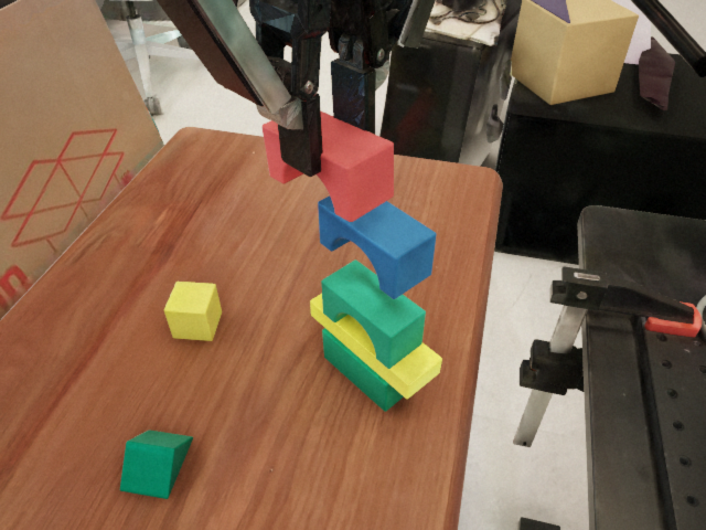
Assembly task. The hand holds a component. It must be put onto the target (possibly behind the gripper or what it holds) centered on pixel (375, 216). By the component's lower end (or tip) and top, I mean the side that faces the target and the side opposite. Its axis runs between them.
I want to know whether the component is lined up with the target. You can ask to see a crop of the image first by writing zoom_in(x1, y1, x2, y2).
zoom_in(170, 30, 490, 350)
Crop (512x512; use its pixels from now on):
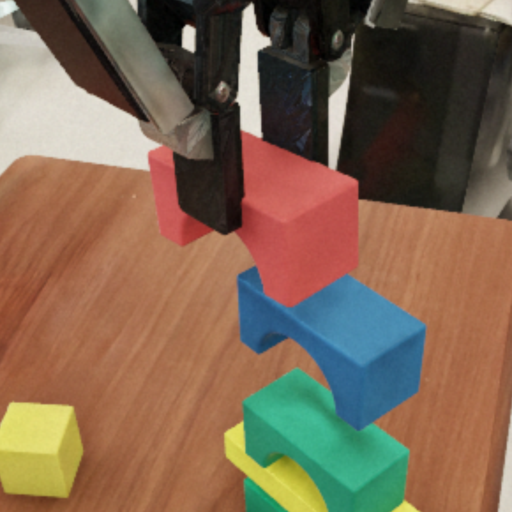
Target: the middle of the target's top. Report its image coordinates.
[328, 298]
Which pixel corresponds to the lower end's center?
[256, 251]
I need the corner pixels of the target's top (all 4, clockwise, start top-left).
[234, 273], [299, 240], [429, 323], [363, 365]
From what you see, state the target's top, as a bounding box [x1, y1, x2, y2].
[234, 240, 429, 365]
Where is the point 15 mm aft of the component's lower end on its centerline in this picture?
[252, 208]
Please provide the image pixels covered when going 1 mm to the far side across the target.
1.9
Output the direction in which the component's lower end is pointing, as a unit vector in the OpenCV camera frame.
[0.04, 0.76, 0.65]
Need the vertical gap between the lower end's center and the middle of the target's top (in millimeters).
17.7
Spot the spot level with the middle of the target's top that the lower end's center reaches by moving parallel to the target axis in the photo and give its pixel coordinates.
[257, 296]
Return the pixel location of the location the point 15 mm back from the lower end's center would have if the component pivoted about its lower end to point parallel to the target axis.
[254, 209]
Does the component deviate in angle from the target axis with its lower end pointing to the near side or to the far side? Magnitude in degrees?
3 degrees to the near side
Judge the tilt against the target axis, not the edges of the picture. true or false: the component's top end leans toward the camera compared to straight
false
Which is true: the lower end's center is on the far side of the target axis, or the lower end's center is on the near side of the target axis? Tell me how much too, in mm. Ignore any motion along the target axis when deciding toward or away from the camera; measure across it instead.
1.1 mm to the far side
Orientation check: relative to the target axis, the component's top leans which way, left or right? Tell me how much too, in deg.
2 degrees left
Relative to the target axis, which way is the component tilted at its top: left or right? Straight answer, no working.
left
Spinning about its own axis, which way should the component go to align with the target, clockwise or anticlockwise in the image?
It should go clockwise.
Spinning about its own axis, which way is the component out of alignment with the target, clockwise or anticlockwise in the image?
It's out anticlockwise.
